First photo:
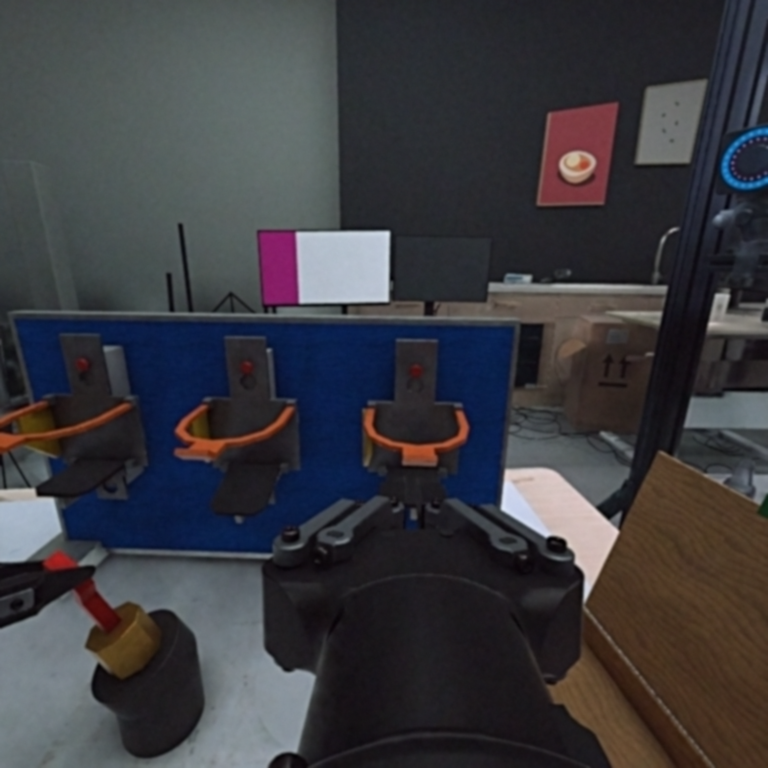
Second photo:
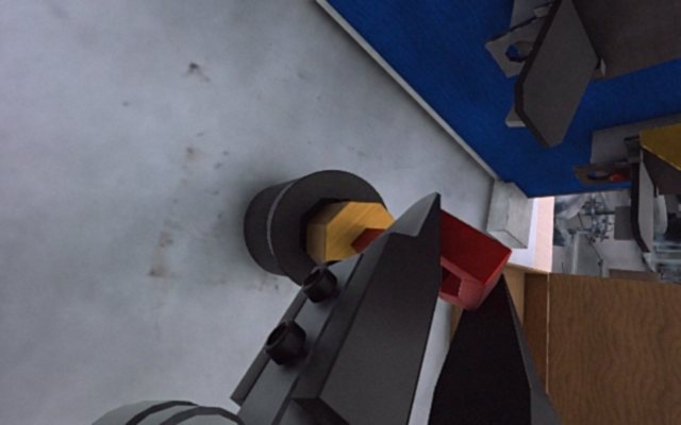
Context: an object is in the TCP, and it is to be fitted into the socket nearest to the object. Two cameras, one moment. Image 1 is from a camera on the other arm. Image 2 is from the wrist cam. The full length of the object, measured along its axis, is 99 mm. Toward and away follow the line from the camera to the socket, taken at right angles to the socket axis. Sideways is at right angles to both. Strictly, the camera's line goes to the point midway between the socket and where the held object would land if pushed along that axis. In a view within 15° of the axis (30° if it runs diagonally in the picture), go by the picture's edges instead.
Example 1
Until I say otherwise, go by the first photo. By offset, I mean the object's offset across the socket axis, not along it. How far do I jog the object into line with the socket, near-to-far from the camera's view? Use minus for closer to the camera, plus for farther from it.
+3.6 mm

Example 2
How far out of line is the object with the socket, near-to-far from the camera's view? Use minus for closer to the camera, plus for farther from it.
-3.6 mm
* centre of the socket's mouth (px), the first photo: (136, 651)
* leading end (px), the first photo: (137, 652)
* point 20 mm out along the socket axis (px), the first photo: (119, 636)
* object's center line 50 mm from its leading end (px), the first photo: (96, 607)
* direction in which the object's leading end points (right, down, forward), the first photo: [0.27, 0.86, 0.42]
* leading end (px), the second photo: (339, 238)
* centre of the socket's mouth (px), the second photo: (334, 232)
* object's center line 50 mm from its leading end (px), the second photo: (386, 247)
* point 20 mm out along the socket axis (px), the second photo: (346, 236)
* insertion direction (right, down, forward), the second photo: [-0.29, -0.03, 0.96]
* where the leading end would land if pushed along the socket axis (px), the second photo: (338, 238)
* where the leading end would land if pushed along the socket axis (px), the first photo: (138, 653)
